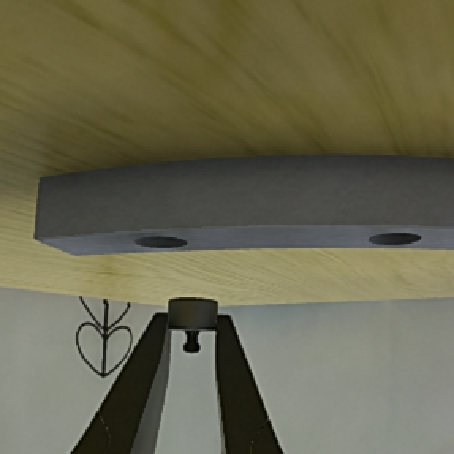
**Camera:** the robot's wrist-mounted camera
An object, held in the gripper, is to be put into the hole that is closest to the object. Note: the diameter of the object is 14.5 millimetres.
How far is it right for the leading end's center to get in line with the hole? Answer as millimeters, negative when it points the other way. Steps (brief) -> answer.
Leading end at (193, 300), hole at (161, 242)
Gap along the axis ≈ 16.4 mm
Pushed straight in, it lands at (194, 244)
Its miss has a component of 33.0 px right
Scale that way ≈ 3.46 px/mm
Offset = 33.0 / 3.46 = 9.5 mm
=> -9.5

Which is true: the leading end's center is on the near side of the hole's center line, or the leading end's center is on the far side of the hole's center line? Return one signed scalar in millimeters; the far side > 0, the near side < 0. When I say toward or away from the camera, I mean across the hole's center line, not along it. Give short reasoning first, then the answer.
Leading end at (193, 300), hole at (161, 242)
Gap along the axis ≈ 16.4 mm
Pushed straight in, it lands at (194, 244)
Its miss has a component of 1.1 px to the far side
Scale that way ≈ 0.76 px/mm
Offset = 1.1 / 0.76 = 1.4 mm
=> +1.4

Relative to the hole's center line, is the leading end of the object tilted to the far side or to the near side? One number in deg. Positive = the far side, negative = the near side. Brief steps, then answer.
If it were straight, the object would be seen about 85° from end-on
It's seen about 83° from end-on
Its back end leans 85 - 83 = 2° to the near side, so its leading end points to the far side
=> +2

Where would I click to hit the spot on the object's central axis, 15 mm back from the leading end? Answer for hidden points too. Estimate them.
(191, 352)

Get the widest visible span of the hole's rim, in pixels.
53 px

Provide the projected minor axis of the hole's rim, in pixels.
12 px

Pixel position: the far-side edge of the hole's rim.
(161, 248)

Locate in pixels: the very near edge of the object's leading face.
(194, 297)

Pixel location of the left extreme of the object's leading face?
(167, 299)

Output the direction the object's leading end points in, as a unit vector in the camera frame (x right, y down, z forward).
[0.03, -1.00, 0.09]

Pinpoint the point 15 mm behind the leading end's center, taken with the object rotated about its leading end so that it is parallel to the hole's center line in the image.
(192, 352)

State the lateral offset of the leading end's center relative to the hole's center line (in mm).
9.7 mm
